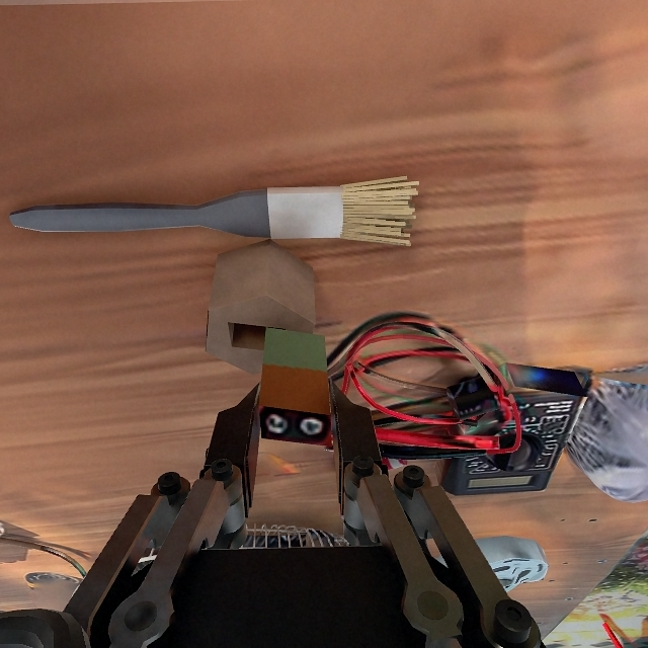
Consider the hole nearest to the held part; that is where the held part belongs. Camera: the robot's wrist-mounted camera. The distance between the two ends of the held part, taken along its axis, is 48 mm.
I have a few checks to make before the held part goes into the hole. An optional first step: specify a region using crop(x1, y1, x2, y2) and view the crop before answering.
crop(160, 190, 430, 460)
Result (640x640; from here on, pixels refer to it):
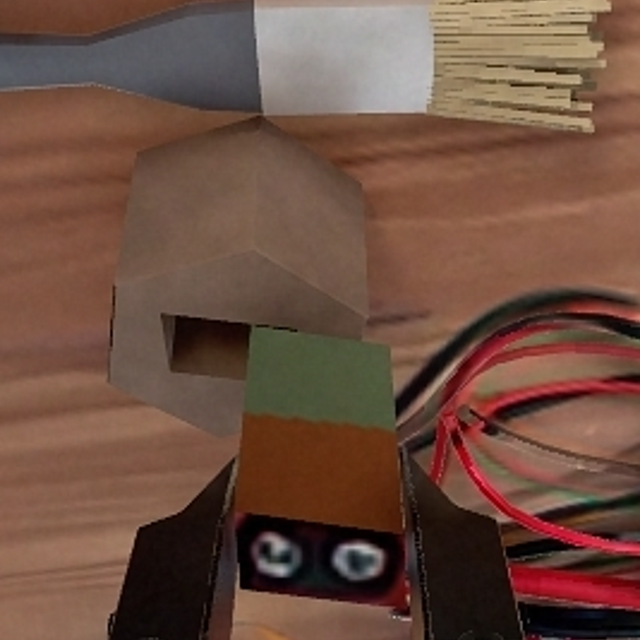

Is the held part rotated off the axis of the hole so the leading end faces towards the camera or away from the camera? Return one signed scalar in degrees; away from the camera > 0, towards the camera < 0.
11

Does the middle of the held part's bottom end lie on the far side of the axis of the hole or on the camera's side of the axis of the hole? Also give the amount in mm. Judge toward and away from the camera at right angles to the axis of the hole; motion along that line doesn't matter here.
camera's side, 9.1 mm

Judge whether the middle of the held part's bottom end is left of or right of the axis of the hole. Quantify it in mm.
right, 17.2 mm

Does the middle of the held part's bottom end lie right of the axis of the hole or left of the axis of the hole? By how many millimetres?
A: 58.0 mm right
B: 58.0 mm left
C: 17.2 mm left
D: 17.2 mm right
D

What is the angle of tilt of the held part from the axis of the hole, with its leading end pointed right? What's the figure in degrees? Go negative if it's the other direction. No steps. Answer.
1

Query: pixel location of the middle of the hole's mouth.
(234, 351)

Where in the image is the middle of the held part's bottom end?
(324, 371)

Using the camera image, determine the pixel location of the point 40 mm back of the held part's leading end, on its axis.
(323, 526)

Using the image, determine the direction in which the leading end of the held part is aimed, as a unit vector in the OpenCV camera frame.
[-0.04, -0.57, 0.82]

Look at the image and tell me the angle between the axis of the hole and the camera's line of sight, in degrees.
47°

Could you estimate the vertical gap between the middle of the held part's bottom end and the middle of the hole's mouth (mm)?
12.8 mm

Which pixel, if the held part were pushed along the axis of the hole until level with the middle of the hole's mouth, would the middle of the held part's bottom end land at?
(324, 321)

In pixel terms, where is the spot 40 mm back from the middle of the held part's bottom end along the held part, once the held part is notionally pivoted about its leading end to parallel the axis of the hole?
(326, 556)

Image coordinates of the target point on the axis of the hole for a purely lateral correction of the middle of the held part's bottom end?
(231, 401)
